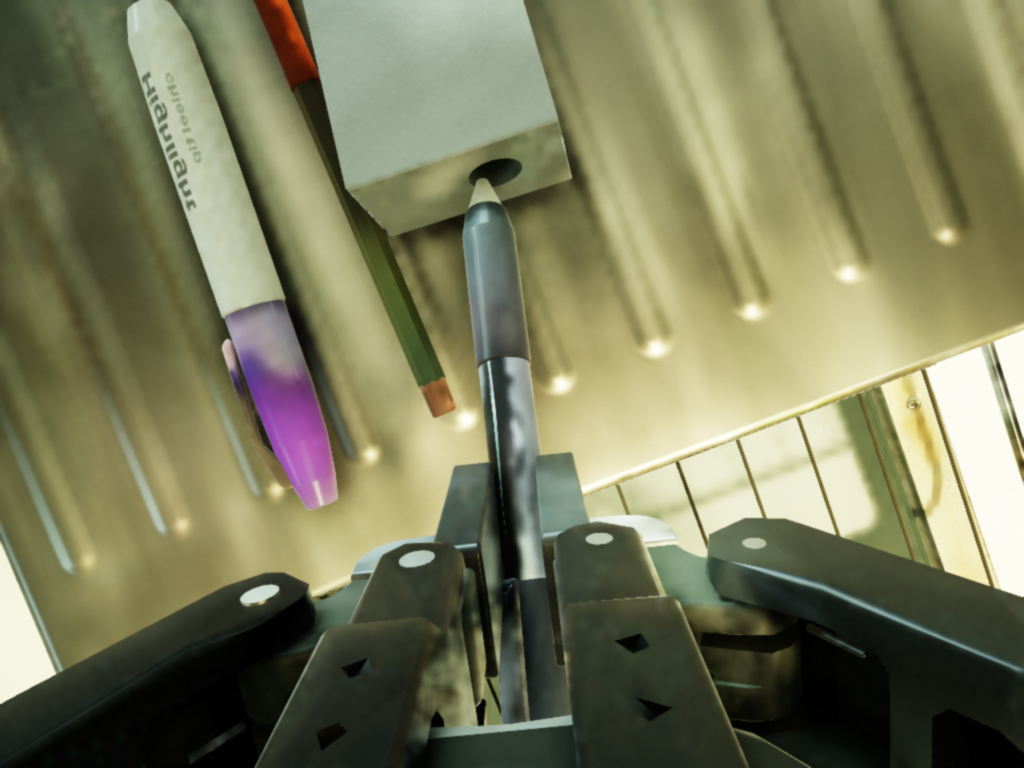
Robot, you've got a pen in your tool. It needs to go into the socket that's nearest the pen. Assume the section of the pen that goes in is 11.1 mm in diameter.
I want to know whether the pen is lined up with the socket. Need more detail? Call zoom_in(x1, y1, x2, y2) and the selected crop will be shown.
zoom_in(360, 120, 590, 350)
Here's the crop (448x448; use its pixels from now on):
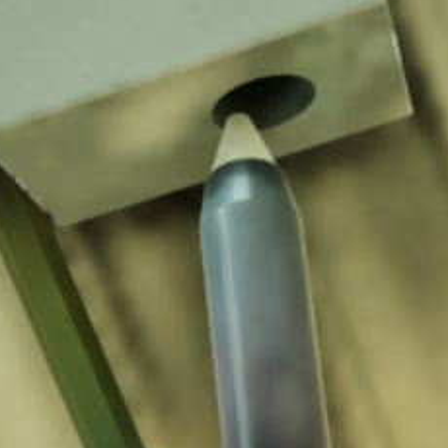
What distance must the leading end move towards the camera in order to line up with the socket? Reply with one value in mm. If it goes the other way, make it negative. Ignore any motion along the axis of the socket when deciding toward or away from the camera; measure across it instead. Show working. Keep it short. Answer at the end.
Leading end at [237, 118], socket at [263, 104]
Gap along the axis ≈ 0.6 mm
Pushed straight in, it lands at [236, 113]
Its miss has a component of 1.9 px further from the camera
Scale that way ≈ 4.16 px/mm
Offset = 1.9 / 4.16 = 0.5 mm
=> 0.5
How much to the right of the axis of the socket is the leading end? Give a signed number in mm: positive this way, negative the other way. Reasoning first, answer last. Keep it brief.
Leading end at [237, 118], socket at [263, 104]
Gap along the axis ≈ 0.6 mm
Pushed straight in, it lands at [236, 113]
Its miss has a component of 28.5 px to the left
Scale that way ≈ 8.91 px/mm
Offset = 28.5 / 8.91 = 3.2 mm
=> -3.2
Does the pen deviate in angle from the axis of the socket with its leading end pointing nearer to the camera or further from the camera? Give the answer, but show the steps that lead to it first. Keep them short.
If it were straight, the pen would be seen about 63° from end-on
It's seen about 55° from end-on
Its back end leans 63 - 55 = 8° nearer to the camera, so its leading end points further from the camera
=> further
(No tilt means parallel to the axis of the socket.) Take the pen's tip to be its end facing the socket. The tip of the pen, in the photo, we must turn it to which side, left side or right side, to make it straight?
left
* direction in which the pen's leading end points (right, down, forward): [-0.11, -0.93, 0.34]
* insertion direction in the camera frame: [-0.25, -0.95, 0.20]
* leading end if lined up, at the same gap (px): [264, 108]
